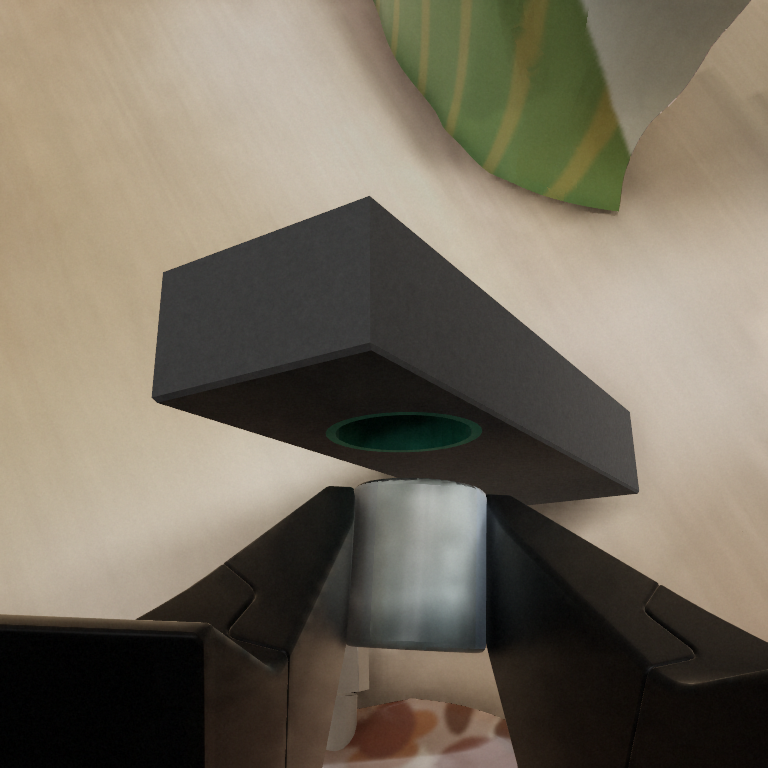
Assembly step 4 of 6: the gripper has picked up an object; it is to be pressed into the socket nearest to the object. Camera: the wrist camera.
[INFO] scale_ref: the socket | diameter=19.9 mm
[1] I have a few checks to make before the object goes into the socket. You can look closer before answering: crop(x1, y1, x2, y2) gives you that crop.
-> crop(250, 380, 580, 710)
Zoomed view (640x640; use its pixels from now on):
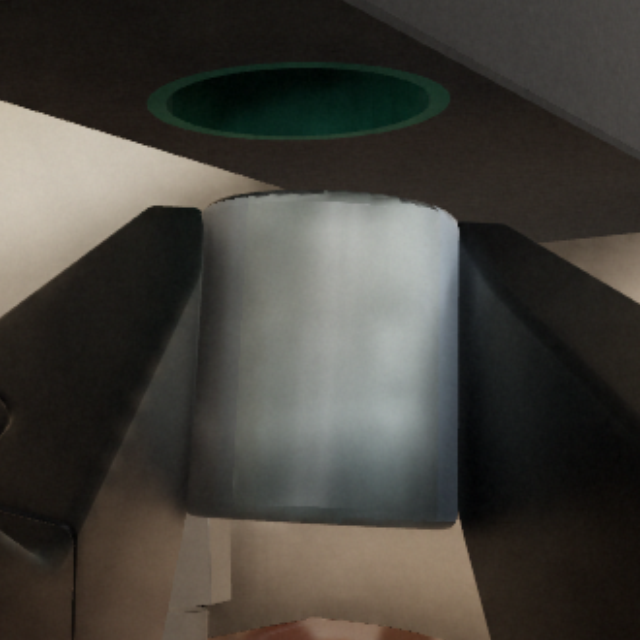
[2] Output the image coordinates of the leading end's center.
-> x=329, y=213
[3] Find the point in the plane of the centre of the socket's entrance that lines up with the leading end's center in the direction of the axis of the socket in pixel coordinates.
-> x=326, y=104
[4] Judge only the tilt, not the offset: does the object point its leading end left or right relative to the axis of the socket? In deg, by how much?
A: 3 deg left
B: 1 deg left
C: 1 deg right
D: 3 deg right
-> D
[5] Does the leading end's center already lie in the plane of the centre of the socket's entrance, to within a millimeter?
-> no
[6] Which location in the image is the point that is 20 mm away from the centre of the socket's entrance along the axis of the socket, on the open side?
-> x=303, y=378
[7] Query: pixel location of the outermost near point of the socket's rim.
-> x=296, y=67
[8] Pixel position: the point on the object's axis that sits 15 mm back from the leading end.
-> x=321, y=425
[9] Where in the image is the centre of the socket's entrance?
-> x=298, y=104
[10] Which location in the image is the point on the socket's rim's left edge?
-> x=166, y=107
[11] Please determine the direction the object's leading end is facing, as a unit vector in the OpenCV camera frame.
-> [0.05, -0.95, 0.32]
